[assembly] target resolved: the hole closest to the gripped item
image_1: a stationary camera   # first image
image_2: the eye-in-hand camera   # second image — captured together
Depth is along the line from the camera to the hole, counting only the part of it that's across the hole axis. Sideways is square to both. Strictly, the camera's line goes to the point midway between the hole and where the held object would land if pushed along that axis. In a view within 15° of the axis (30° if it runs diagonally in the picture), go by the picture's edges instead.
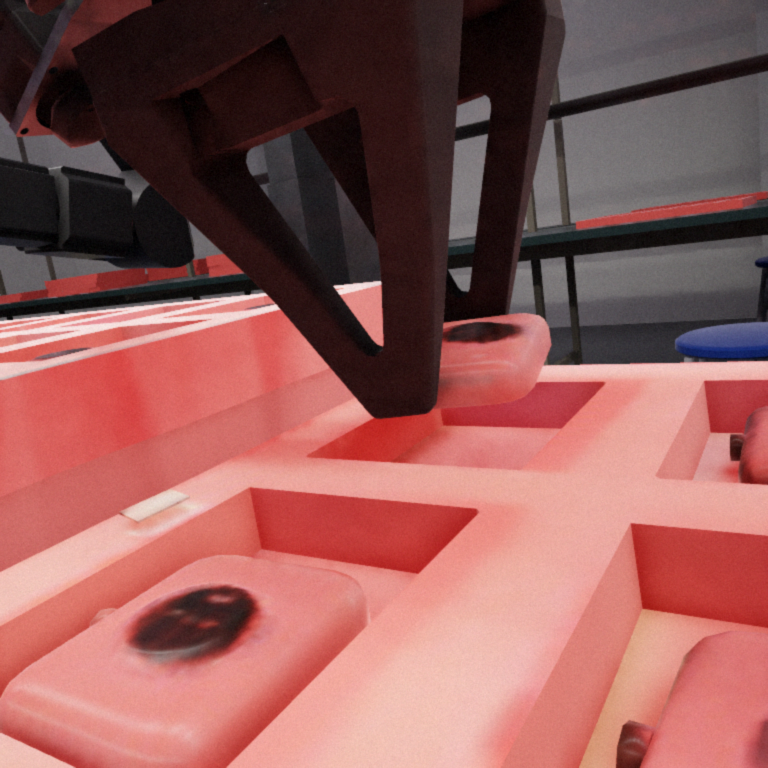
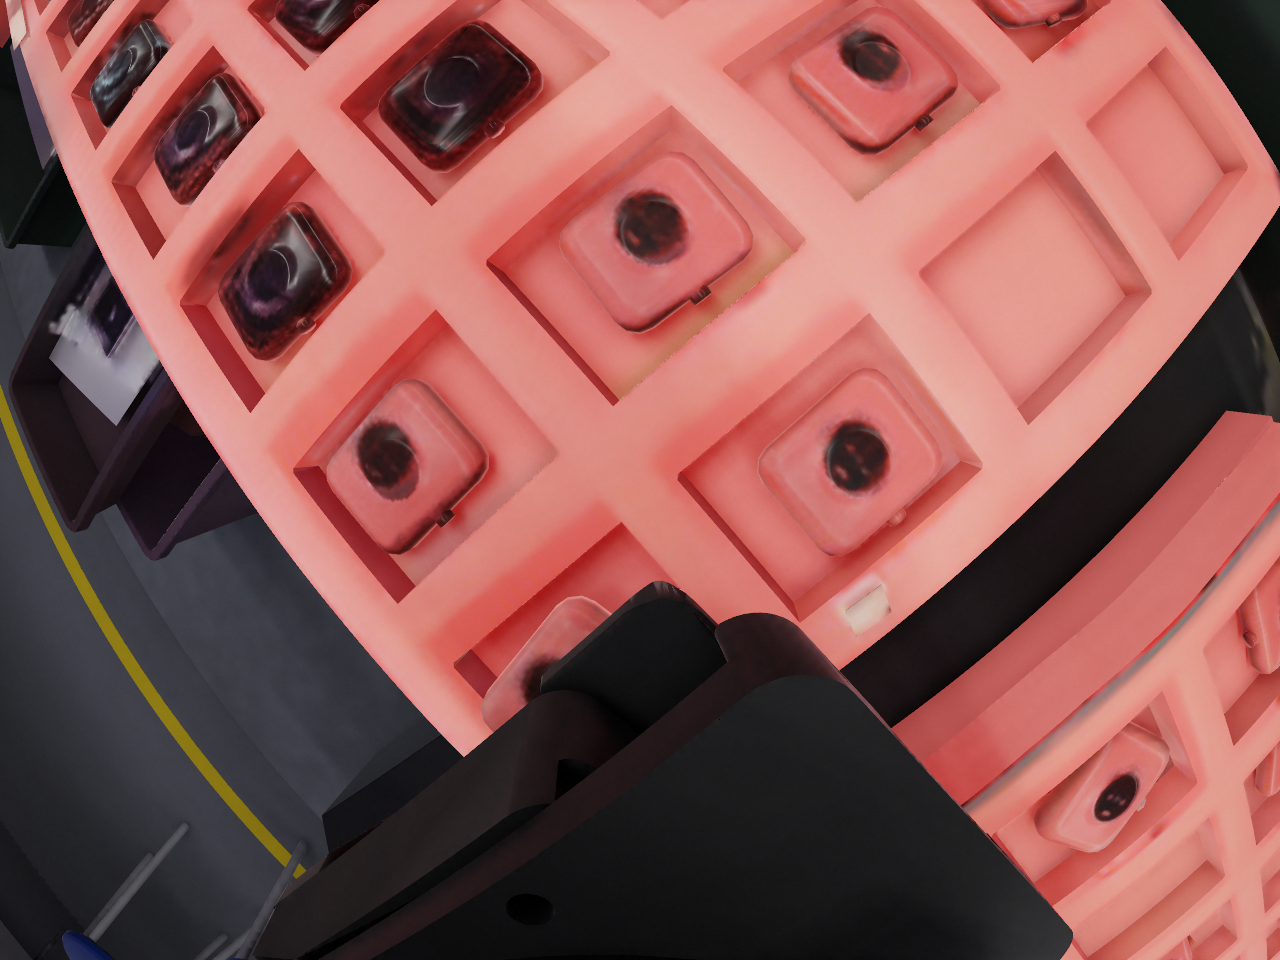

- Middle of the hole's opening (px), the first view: (467, 416)
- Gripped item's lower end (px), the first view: (468, 376)
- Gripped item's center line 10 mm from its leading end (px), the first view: (460, 334)
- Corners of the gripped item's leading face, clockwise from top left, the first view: (423, 356), (555, 342), (530, 403), (368, 416)
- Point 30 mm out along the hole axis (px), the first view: (451, 285)
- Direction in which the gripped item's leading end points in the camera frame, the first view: [0.21, 0.94, 0.29]
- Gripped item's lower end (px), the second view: (579, 688)
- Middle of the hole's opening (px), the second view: (593, 667)
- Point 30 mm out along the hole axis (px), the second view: (571, 724)
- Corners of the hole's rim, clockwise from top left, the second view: (450, 664), (621, 520), (748, 662), (571, 786)
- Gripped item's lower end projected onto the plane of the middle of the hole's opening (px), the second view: (584, 674)
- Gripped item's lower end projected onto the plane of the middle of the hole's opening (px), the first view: (472, 412)
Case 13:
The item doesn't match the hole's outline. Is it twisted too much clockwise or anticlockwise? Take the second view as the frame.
anticlockwise
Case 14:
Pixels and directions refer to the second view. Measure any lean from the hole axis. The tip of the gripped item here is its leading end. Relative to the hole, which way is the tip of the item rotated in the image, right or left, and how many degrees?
Left, 4 degrees
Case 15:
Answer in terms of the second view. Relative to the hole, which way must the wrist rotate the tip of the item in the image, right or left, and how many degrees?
Right, 4 degrees
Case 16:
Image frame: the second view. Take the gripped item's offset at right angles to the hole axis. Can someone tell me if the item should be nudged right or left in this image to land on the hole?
It should be nudged right.
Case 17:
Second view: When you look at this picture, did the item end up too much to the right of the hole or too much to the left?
left
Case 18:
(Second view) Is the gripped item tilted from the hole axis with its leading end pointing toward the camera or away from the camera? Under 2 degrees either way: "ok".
Away
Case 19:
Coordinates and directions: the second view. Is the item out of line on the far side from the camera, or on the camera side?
On the far side from the camera, 3 mm.
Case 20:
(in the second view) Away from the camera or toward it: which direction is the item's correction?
Toward the camera.
